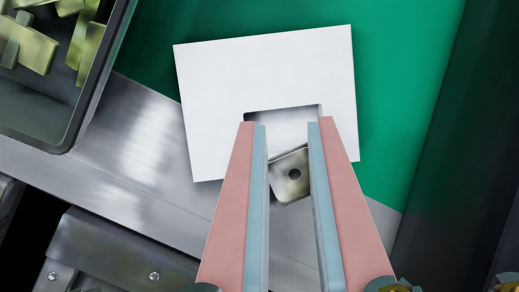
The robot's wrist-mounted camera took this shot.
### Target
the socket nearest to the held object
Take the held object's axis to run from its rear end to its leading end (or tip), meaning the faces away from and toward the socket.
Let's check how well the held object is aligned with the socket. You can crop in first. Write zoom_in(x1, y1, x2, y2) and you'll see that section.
zoom_in(210, 80, 380, 250)
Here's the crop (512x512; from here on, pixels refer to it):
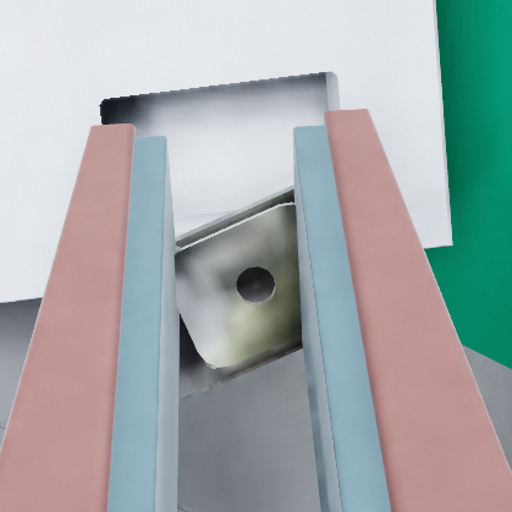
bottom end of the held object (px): [250, 283]
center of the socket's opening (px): [225, 156]
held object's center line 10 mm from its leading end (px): [251, 298]
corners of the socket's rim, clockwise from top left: [98, 99], [337, 70], [349, 210], [116, 240]
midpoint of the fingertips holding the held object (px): [234, 225]
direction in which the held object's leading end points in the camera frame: [0.06, -0.09, 0.99]
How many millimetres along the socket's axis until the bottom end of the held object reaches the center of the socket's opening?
Hard to tell when looking along the axis: probably 11 to 29 mm. A side view would help.
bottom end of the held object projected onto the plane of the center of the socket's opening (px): [226, 233]
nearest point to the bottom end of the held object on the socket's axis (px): [250, 194]
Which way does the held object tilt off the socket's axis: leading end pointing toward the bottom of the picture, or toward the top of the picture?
down
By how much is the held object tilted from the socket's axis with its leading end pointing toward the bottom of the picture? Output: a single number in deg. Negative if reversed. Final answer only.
7
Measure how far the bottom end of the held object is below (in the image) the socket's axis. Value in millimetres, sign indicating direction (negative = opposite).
9.6
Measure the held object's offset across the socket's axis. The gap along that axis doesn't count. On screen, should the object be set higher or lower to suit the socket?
higher
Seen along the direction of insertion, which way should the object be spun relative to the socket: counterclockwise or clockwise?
It should be spun clockwise.
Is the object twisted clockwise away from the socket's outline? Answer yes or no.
No
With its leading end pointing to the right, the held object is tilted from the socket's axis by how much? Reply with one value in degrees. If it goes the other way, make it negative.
7
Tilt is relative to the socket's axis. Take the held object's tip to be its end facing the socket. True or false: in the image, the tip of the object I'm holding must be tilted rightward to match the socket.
False
